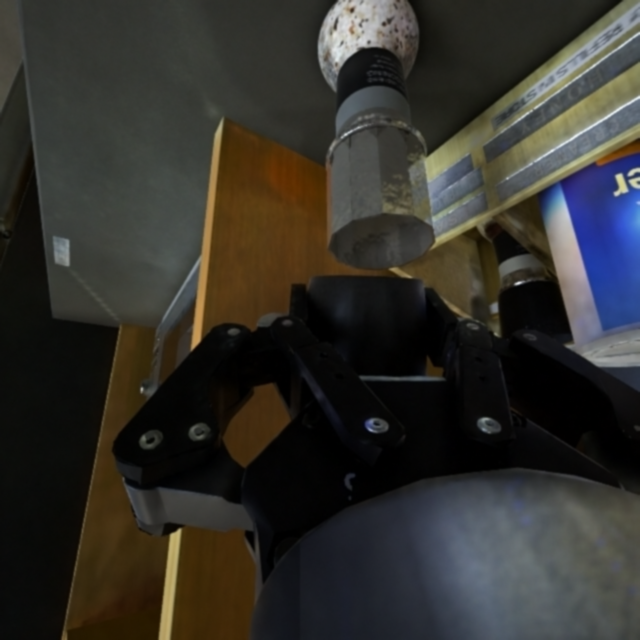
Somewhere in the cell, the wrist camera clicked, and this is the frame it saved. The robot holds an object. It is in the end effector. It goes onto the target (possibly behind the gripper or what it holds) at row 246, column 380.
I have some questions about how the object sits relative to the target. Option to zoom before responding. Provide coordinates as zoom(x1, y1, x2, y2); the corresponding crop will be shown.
zoom(250, 150, 510, 410)
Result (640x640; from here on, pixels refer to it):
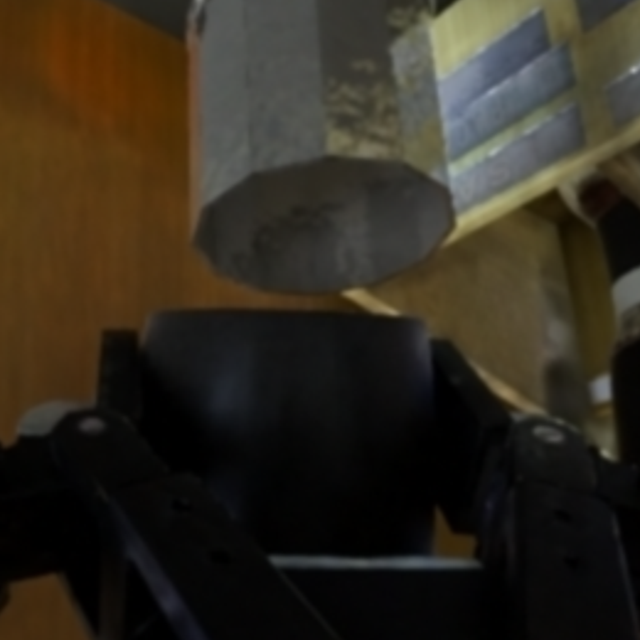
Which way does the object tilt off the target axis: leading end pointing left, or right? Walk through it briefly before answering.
Leading end at (284, 315)
30 mm back along its center line: (278, 475)
If it were straight, that would be at (294, 470)
The difference has a component of 18.4 px left
At about 5.55 px/mm, that's 18.4 / 5.55 = 3.3 mm
Its tail end leans asin(3.3 / 30) = 6° that way, so its leading end points right
So: Right
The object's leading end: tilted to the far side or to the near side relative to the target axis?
Near side
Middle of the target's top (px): (322, 236)
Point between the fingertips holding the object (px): (266, 373)
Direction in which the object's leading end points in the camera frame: [0.03, -1.00, -0.08]
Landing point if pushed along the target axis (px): (279, 237)
